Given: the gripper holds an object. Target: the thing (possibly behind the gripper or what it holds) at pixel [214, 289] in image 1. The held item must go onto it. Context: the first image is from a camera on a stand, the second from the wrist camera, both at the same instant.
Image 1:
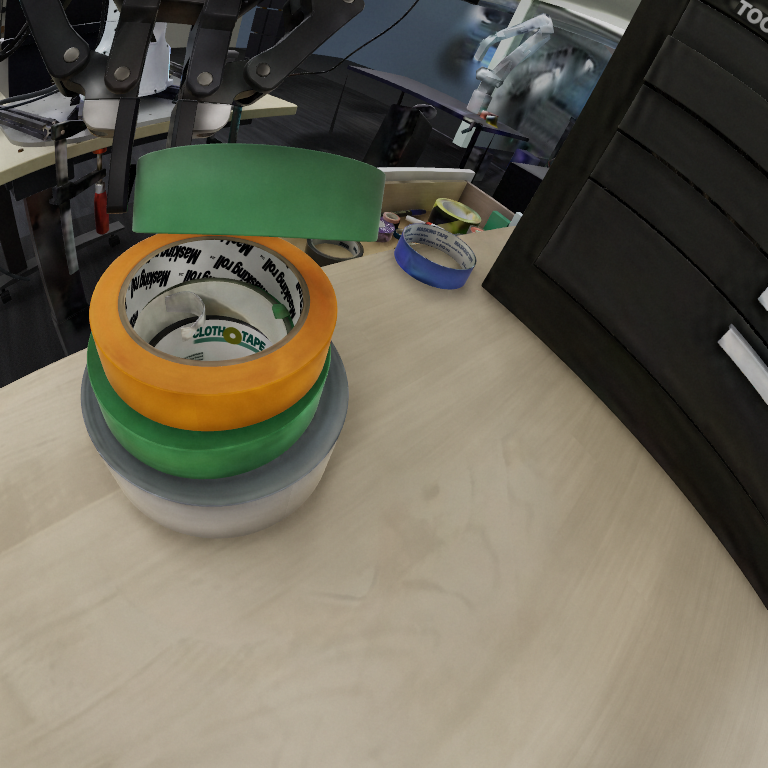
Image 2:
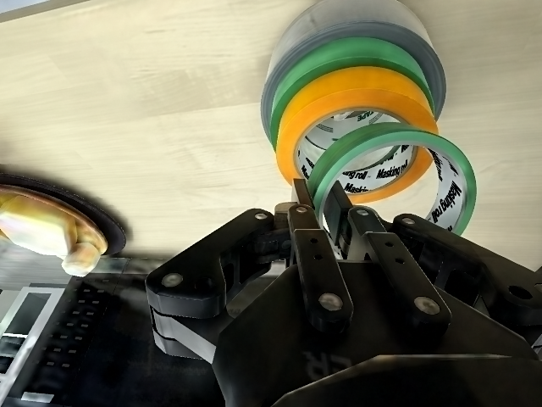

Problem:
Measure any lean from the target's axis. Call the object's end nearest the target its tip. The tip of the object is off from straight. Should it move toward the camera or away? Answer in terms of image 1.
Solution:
away

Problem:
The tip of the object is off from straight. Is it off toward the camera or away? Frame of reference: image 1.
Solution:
toward

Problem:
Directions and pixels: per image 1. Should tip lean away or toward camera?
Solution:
away

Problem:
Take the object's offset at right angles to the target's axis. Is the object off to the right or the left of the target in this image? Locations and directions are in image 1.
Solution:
The right

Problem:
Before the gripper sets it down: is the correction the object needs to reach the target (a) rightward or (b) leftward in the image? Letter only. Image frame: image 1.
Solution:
b

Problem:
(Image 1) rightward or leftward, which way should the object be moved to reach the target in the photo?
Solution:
leftward

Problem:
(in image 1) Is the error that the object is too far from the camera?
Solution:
Yes
